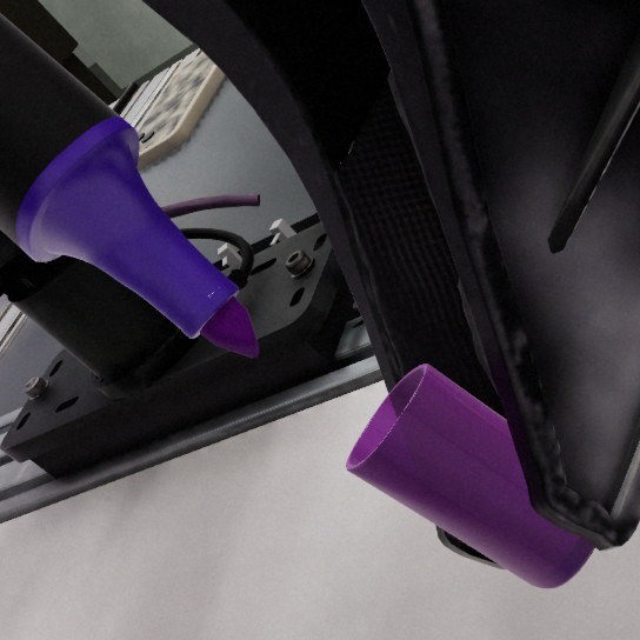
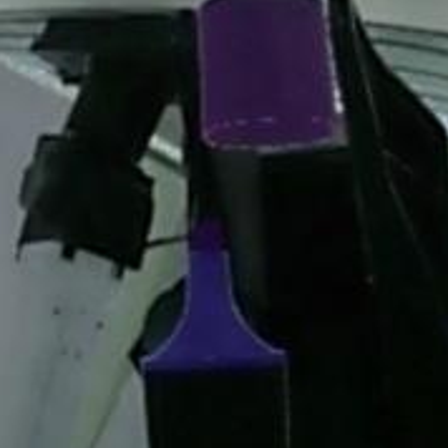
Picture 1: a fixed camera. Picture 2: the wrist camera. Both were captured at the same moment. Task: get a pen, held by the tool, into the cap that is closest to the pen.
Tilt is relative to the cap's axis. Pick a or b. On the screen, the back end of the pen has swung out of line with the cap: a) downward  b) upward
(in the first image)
b
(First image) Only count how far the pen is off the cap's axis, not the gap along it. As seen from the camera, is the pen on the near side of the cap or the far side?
near
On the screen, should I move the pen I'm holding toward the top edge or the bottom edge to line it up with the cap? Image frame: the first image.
top
